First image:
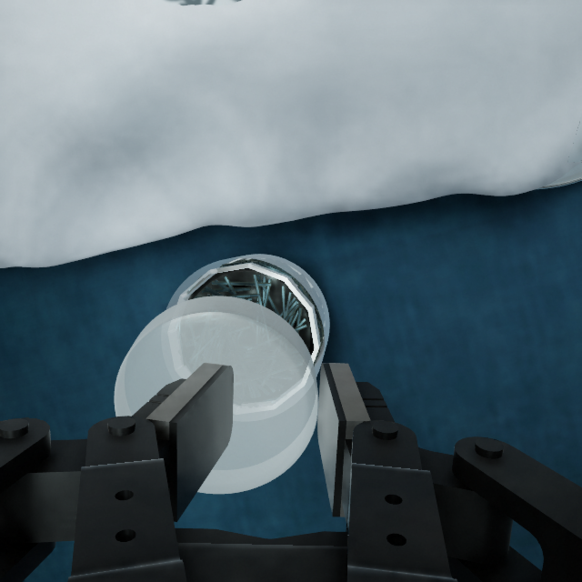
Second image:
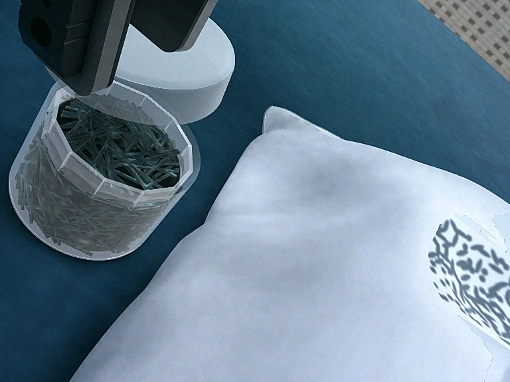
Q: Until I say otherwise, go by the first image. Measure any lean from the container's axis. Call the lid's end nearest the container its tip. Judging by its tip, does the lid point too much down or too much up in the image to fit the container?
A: up

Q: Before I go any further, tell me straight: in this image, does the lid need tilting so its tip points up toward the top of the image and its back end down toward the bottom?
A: No

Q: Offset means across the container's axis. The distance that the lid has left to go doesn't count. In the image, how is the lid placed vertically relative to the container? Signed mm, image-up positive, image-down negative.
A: -10.1 mm

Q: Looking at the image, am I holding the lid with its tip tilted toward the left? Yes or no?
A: Yes

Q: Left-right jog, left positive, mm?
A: -2.6 mm

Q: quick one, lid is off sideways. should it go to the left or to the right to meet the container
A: to the right
